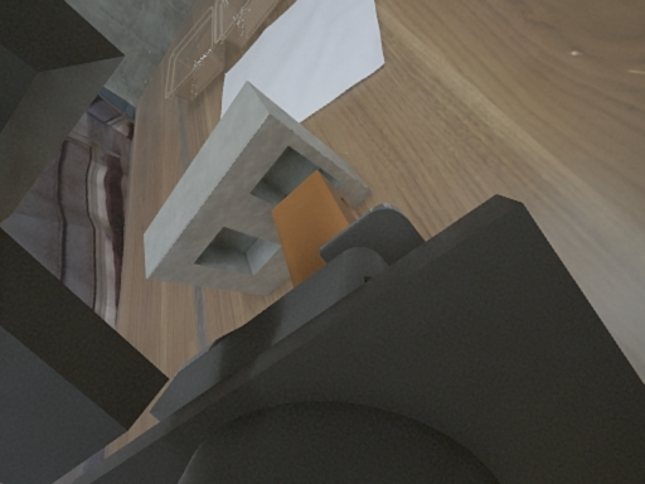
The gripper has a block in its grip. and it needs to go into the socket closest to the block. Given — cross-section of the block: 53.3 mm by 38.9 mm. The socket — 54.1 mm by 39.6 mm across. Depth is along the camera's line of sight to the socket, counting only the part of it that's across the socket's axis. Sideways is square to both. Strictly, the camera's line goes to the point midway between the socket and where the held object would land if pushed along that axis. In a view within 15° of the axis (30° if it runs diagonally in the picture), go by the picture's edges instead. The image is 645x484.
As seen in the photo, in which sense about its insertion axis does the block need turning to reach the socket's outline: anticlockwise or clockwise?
anticlockwise
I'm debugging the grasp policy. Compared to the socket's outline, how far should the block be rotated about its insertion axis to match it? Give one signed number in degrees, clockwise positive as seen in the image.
-7.0°
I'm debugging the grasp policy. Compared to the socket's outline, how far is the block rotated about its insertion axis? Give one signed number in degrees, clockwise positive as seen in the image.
7.0°
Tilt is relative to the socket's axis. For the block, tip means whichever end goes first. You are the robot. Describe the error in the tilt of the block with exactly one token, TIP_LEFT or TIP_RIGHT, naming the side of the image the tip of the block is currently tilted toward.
TIP_RIGHT
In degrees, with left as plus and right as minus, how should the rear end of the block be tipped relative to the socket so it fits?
-3.8°
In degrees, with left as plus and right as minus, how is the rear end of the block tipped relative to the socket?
+3.8°
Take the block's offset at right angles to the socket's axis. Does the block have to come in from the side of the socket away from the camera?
Yes
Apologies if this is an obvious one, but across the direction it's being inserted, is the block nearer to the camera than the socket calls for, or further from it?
further
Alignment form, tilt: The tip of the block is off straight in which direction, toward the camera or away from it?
The tip is off straight by 8.4° away from the camera.
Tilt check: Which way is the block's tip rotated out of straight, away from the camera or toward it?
The tip is rotated 8.4° away from the camera.
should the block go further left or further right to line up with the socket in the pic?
further left
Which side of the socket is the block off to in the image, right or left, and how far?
Right, 3.4 mm
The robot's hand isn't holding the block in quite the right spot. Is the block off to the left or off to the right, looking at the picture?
It's off to the right.
